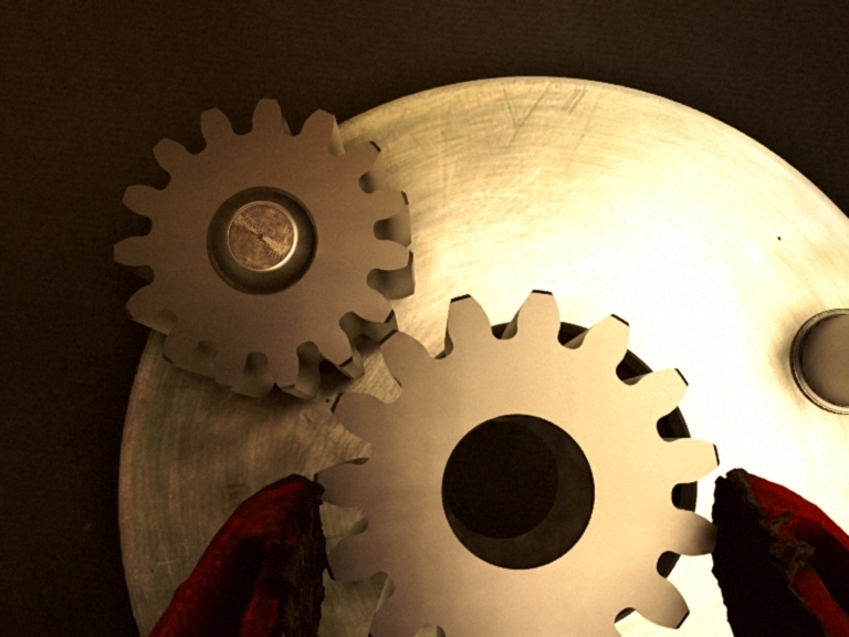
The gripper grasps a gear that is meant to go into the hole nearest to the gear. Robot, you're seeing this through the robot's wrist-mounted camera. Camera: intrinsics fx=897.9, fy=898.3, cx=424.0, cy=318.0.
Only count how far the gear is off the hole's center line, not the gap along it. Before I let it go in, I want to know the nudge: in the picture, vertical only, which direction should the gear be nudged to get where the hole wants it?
Down

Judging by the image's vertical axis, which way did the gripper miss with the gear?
Up

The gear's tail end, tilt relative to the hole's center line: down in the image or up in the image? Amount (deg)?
Down, 1°

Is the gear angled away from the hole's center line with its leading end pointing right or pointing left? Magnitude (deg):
0°
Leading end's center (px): (500, 479)
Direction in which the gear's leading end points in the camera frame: [0.01, 0.13, 0.99]

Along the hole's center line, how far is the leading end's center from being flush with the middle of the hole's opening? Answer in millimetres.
Hard to tell when looking along the axis: about 24 to 40 mm. A side view would settle it.
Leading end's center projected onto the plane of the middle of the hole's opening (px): (485, 472)
